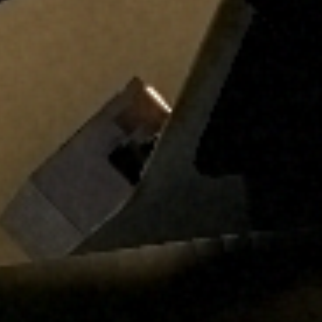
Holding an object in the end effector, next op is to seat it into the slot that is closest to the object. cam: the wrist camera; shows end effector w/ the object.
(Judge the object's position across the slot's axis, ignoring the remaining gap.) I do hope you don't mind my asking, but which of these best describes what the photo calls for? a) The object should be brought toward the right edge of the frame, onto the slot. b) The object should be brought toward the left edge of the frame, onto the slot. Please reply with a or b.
a

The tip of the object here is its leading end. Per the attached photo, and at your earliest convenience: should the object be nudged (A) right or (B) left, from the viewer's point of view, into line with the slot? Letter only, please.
A

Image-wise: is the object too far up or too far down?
Too far up

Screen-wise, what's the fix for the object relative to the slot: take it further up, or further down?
Take it further down on the screen.
